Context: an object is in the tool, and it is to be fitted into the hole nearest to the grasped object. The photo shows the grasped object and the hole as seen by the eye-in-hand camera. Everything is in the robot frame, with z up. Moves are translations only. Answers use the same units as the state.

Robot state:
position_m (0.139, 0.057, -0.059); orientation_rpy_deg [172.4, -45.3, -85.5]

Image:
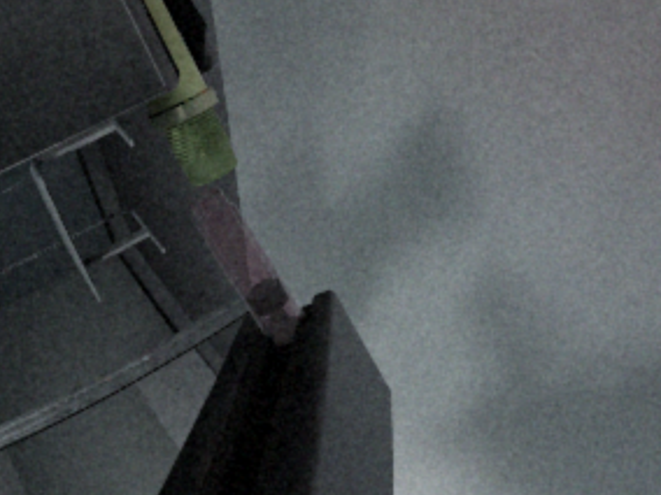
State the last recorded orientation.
[172.4, -45.3, -85.5]
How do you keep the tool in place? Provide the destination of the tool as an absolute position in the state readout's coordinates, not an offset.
(0.139, 0.057, -0.059)
